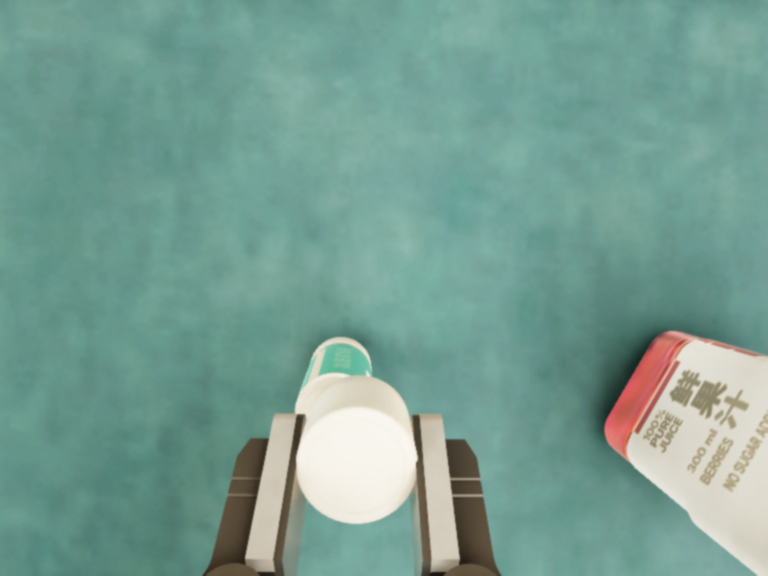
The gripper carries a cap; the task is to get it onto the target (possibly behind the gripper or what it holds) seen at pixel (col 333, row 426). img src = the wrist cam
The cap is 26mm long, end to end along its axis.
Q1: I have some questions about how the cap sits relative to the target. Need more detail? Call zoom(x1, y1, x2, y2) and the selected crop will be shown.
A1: zoom(260, 260, 470, 470)
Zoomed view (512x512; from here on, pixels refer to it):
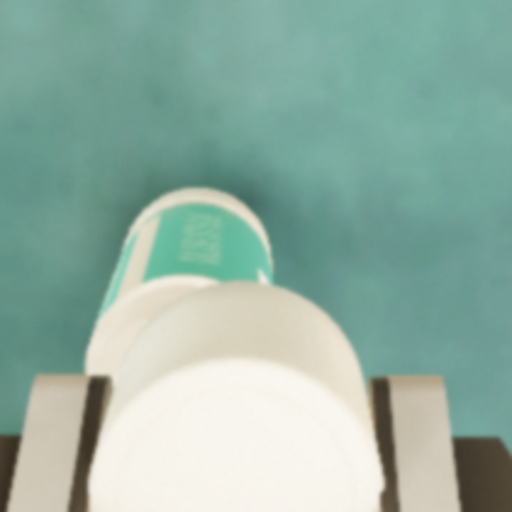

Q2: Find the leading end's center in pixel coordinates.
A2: x=240, y=402

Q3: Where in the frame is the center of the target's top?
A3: x=178, y=405

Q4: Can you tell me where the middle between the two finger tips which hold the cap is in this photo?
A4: x=240, y=496

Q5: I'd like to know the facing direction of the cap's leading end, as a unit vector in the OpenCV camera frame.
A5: [-0.03, -0.12, 0.99]

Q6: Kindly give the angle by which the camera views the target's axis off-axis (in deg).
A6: 17°

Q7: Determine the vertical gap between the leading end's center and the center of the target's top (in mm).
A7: 23.5 mm

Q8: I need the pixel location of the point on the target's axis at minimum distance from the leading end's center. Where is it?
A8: x=169, y=473

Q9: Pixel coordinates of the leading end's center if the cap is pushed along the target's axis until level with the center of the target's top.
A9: x=241, y=343

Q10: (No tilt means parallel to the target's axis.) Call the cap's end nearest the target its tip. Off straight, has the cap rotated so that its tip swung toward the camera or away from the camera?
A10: Toward the camera

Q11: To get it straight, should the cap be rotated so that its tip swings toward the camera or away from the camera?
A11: Away from the camera

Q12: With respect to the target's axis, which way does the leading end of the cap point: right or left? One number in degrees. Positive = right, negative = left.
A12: 0

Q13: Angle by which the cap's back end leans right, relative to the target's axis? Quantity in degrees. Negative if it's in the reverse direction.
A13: 0

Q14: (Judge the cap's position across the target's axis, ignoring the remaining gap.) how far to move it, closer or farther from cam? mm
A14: farther, 7.8 mm

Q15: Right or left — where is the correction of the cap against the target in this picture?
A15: Left

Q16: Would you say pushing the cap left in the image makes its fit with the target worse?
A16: No
